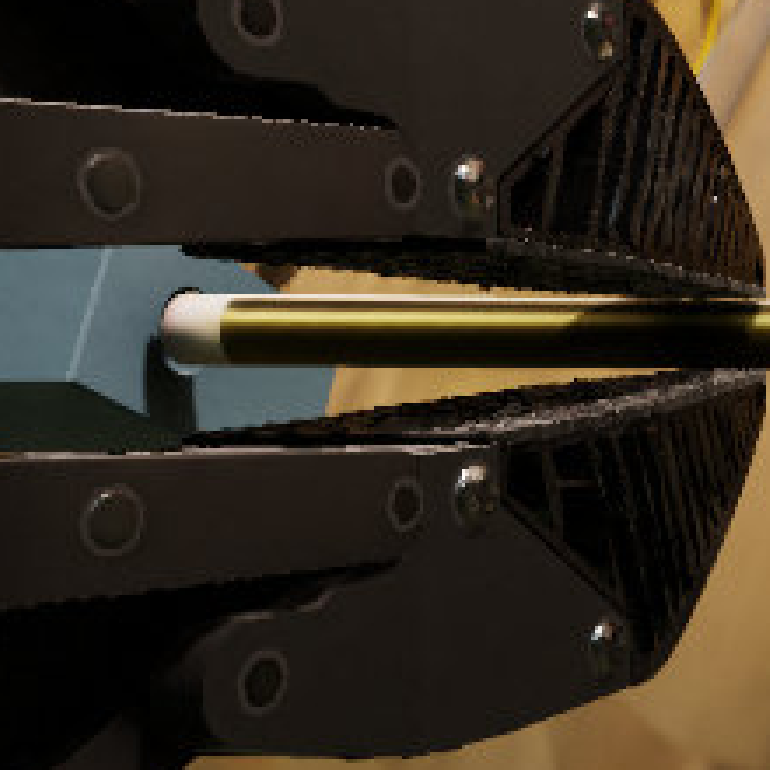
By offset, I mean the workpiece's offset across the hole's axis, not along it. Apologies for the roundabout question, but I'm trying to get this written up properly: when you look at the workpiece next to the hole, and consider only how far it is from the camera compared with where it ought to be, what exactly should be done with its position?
Move it farther from the camera
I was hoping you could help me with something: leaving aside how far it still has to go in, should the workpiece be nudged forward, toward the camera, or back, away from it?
back
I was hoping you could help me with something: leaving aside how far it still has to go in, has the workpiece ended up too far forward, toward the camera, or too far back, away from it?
forward
